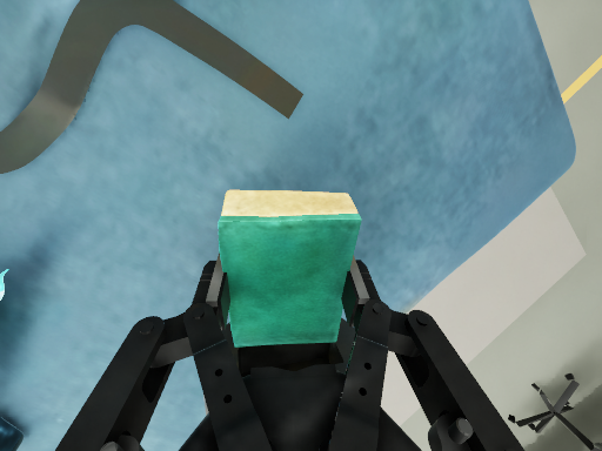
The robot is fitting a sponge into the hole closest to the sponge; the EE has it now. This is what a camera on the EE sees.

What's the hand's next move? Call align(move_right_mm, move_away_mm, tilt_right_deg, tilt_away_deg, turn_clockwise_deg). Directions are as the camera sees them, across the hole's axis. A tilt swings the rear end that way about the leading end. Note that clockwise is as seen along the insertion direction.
align(3.8, -8.6, 0, 13, -9)
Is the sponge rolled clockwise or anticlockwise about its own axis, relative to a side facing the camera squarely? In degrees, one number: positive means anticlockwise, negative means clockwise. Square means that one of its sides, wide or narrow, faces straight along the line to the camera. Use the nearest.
4
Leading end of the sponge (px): x=285, y=328
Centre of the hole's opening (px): x=289, y=354
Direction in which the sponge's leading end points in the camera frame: [-0.05, 0.82, 0.57]
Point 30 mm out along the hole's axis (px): x=291, y=319
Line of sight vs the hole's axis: 43 degrees
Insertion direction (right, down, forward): [-0.04, 0.93, 0.37]
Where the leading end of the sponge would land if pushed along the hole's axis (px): x=284, y=344
